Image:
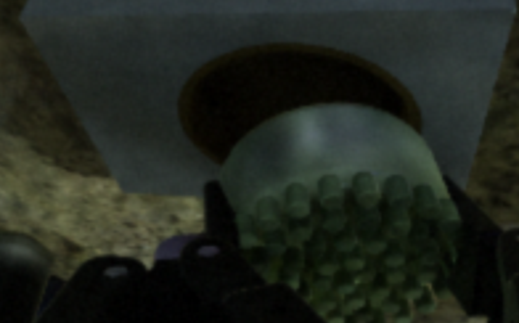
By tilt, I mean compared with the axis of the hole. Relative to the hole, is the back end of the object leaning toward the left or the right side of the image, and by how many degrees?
Toward the right side, 12 degrees

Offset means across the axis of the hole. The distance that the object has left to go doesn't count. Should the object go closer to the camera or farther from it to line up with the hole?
Closer

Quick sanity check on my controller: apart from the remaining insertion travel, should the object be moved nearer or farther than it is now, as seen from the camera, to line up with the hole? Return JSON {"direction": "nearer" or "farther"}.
{"direction": "nearer"}

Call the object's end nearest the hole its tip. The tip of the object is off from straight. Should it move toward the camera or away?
toward

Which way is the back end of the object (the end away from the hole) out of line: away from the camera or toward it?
Toward it

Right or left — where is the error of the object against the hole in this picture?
Right
